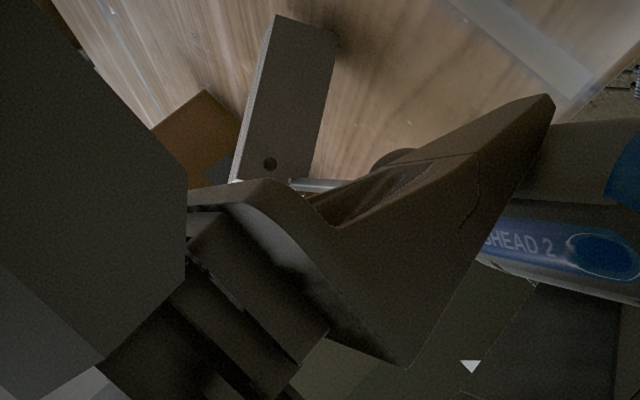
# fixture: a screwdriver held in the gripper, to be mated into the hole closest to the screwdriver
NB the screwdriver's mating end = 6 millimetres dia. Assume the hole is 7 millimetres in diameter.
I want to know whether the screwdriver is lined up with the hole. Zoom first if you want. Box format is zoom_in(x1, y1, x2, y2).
zoom_in(240, 140, 340, 240)
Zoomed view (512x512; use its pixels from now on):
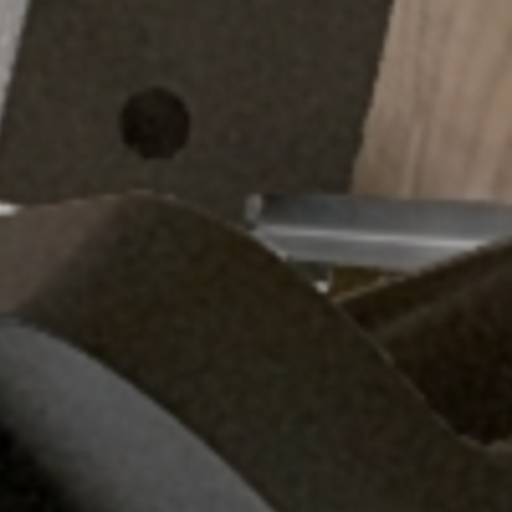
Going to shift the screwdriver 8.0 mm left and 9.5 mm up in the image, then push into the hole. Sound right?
No. Swing the screwdriver's rear end 7 degrees left and 5 degrees up in the image, pivoting on its leading end. Then make that move, and push it straight in.
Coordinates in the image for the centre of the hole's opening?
(155, 124)
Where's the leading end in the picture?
(248, 222)
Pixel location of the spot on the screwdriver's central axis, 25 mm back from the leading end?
(342, 230)
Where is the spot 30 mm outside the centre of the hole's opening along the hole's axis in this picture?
(219, 89)
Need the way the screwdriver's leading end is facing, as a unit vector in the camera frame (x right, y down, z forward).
[-0.38, -0.05, 0.92]
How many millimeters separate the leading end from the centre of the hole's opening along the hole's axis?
Can't tell exactly when looking along the axis: roughly 0 to 9 mm. A side view would settle it.
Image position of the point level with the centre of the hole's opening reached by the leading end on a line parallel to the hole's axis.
(236, 225)
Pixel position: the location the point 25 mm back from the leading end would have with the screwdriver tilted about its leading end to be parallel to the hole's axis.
(309, 202)
